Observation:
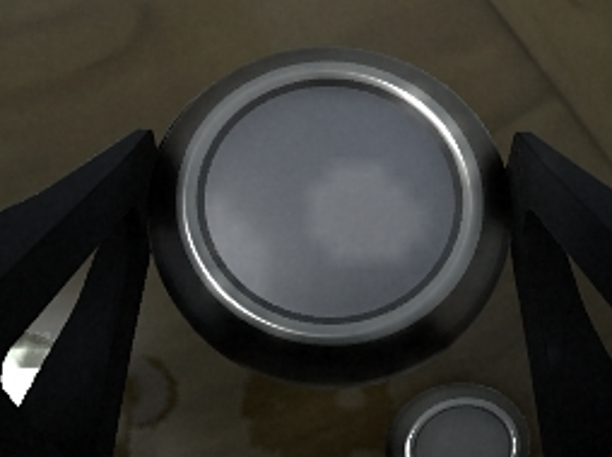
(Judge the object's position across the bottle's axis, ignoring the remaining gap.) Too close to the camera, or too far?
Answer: Too close.

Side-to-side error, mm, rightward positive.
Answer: 4.3 mm

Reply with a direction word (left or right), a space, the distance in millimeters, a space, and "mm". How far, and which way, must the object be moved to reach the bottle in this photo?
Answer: left 4.3 mm

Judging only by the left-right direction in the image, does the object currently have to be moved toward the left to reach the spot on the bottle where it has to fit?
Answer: Yes
